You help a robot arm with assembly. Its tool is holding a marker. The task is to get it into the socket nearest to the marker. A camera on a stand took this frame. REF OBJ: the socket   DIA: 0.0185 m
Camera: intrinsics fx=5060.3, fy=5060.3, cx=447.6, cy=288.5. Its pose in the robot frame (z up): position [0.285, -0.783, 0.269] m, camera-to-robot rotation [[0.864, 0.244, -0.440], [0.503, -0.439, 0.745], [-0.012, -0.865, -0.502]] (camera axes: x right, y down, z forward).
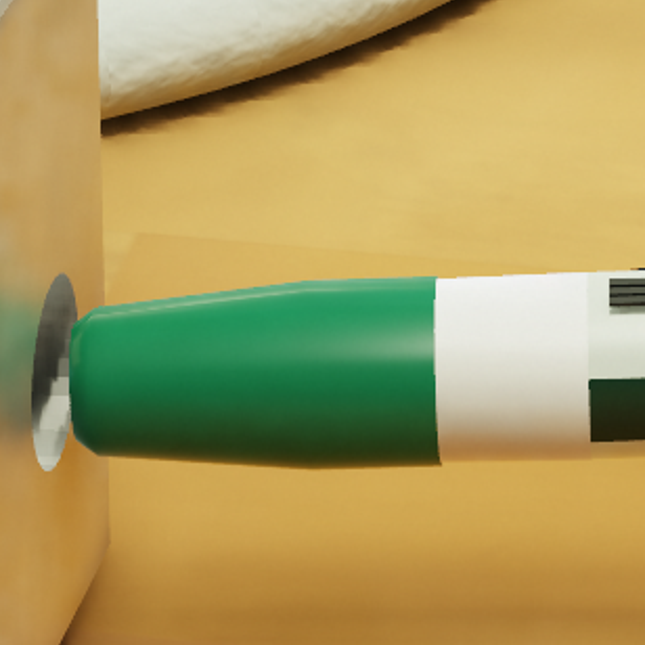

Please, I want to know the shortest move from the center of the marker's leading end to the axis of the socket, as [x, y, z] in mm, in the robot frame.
[0.3, -0.9, 1.5]
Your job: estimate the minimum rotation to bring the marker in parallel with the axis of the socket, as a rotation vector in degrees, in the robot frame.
[-1, 2, -8]
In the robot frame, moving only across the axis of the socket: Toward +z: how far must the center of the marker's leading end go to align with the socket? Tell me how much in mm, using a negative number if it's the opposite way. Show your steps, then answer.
Move toward the bottom of the picture ≈ -0.8 mm, along [0.19, -0.49, -0.85]
Move further from the camera ≈ -1.6 mm, along [-0.30, 0.79, -0.53]
z: -0.8 × -0.85 + -1.6 × -0.53 = 1.5 mm
Answer: 1.5
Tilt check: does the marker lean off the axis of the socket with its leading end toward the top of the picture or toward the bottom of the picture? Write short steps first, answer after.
Leading end at (76, 382)
50 mm back along its center line: (611, 370)
If it were straight, that would be at (606, 423)
The difference has a component of 53.2 px toward the top of the picture
At about 10.81 px/mm, that's 53.2 / 10.81 = 4.9 mm
Its rear end leans asin(4.9 / 50) = 6° that way, so its leading end points toward the bottom of the picture
Answer: Down
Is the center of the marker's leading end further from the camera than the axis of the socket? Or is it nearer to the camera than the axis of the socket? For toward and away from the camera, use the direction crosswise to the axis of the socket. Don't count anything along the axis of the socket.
Further
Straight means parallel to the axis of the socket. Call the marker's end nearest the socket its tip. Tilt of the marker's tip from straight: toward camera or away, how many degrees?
Toward, 6°
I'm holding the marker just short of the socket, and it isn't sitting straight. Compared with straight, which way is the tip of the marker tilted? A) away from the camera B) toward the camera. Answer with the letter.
B
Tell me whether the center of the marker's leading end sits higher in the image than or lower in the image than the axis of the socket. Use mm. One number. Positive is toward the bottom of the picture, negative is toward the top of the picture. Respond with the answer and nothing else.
0.8
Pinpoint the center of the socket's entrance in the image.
(55, 372)
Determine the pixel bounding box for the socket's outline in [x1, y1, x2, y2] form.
[31, 273, 78, 470]
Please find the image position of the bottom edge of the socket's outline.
(47, 471)
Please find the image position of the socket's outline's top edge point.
(63, 272)
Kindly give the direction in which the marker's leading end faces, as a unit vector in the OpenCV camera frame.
[-1.00, 0.02, 0.05]
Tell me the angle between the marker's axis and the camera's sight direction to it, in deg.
83
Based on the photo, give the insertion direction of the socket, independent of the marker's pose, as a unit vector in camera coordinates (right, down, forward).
[-0.99, -0.07, 0.15]
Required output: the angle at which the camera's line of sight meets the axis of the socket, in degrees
77
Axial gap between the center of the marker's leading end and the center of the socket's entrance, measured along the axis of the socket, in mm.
1.7 mm
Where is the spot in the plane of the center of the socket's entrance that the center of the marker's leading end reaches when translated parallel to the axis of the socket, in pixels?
(58, 380)
